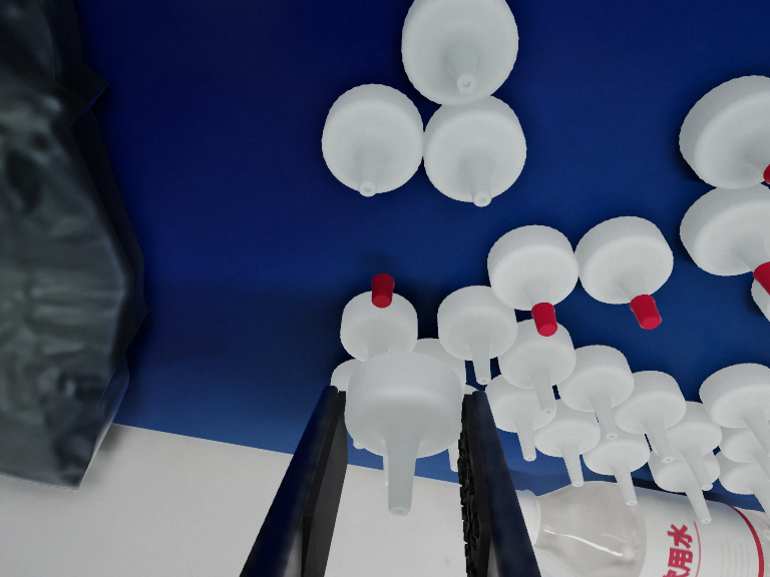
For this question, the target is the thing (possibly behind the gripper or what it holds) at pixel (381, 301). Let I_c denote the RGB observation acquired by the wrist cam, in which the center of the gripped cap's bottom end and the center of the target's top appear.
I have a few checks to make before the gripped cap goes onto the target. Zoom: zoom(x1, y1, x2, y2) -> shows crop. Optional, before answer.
zoom(270, 240, 570, 540)
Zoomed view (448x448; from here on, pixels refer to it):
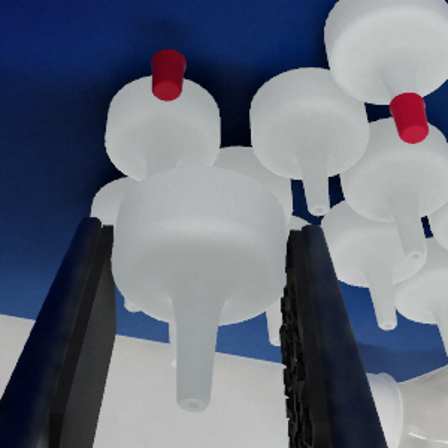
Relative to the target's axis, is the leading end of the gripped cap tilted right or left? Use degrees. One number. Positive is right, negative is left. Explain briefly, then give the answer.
Leading end at (201, 222)
30 mm back along its center line: (195, 363)
If it were straight, that would be at (199, 364)
The difference has a component of 4.6 px left
At about 5.93 px/mm, that's 4.6 / 5.93 = 0.8 mm
Its back end leans asin(0.8 / 30) = 2° that way, so its leading end points right
=> 2
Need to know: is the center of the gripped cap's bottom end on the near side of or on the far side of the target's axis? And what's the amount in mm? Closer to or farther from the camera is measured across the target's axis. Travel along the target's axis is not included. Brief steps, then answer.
Leading end at (201, 222), target at (166, 91)
Gap along the axis ≈ 33.0 mm
Pushed straight on, it lands at (203, 106)
Its miss has a component of 13.5 px to the far side
Scale that way ≈ 3.26 px/mm
Offset = 13.5 / 3.26 = 4.1 mm
=> 4.1 mm to the far side
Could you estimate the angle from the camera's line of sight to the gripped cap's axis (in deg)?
51
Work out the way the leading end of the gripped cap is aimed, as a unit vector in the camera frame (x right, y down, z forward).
[0.06, -0.65, 0.76]
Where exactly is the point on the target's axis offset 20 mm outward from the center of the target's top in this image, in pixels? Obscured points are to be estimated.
(162, 157)
